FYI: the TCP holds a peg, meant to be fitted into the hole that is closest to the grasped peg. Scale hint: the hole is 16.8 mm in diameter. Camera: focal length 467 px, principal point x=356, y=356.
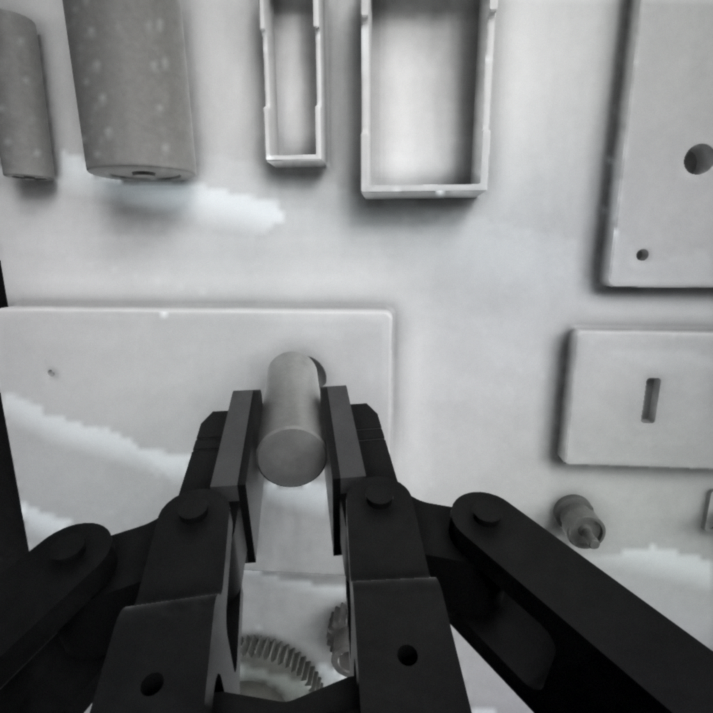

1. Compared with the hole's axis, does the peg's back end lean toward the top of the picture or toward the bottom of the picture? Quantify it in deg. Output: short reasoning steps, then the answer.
Leading end at x=292, y=374
30 mm back along its center line: x=292, y=417
If it were straight, that would be at x=267, y=404
The difference has a component of 14.1 px toward the bottom of the picture
At about 3.6 px/mm, that's 14.1 / 3.6 = 3.9 mm
Its back end leans asin(3.9 / 30) = 7° that way, so its leading end points toward the top of the picture
Answer: Down, 7°
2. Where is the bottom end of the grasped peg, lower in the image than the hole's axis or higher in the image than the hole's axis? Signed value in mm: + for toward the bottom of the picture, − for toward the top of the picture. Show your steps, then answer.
Leading end at x=292, y=374, hole at x=302, y=378
Gap along the axis ≈ 15.7 mm
Pushed straight in, it lands at x=301, y=362
Its miss has a component of 15.7 px toward the top of the picture
Scale that way ≈ 2.7 px/mm
Offset = 15.7 / 2.7 = 5.8 mm
Answer: -5.8
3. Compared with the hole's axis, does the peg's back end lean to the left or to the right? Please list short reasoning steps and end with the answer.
Leading end at x=292, y=374
30 mm back along its center line: x=292, y=417
If it were straight, that would be at x=267, y=404
The difference has a component of 23.5 px to the right
At about 3.73 px/mm, that's 23.5 / 3.73 = 6.3 mm
Its back end leans asin(6.3 / 30) = 12° that way, so its leading end points to the left
Answer: Right
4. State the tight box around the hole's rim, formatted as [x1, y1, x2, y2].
[279, 355, 326, 400]
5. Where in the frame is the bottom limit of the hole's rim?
x=303, y=400
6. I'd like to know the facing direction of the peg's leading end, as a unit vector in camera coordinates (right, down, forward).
[-0.13, -0.35, 0.93]
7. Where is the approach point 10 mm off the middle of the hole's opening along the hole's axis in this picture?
x=296, y=386
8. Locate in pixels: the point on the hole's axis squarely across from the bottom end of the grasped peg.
x=293, y=391
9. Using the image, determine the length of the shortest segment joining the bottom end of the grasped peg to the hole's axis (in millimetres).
5.8 mm
